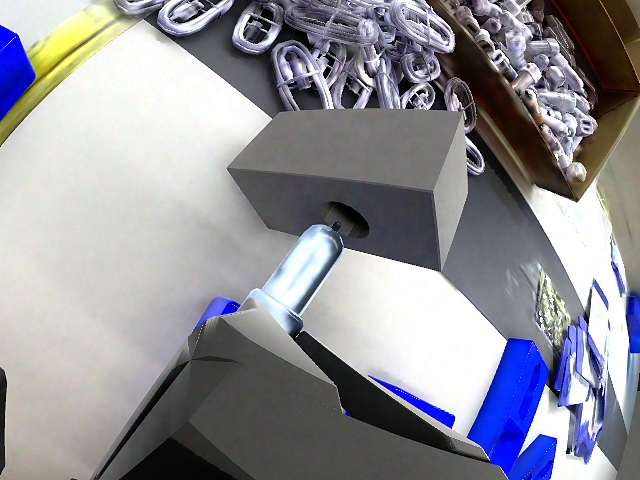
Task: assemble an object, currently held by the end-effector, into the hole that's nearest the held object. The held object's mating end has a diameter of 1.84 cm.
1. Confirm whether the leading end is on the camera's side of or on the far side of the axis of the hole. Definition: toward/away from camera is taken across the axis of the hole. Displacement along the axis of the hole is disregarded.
Camera's side
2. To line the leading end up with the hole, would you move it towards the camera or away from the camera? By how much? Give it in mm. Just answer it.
3.2 mm away
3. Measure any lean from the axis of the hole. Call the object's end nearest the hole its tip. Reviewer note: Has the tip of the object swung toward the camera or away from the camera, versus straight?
The tip has swung 10° toward the camera.
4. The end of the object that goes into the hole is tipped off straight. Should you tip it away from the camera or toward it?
away
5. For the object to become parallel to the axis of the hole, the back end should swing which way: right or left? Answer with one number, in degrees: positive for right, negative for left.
4
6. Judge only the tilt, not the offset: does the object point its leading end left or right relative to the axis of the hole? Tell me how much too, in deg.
4° right
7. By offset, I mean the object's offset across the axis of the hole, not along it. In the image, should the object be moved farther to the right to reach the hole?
Yes
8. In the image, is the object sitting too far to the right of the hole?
No
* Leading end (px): [338, 221]
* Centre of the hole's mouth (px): [344, 220]
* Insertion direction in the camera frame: [0.48, -0.77, 0.42]
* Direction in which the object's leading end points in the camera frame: [0.56, -0.78, 0.26]
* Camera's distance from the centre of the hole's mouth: 14.0 cm
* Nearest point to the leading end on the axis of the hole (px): [340, 227]
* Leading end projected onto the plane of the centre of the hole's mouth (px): [342, 215]
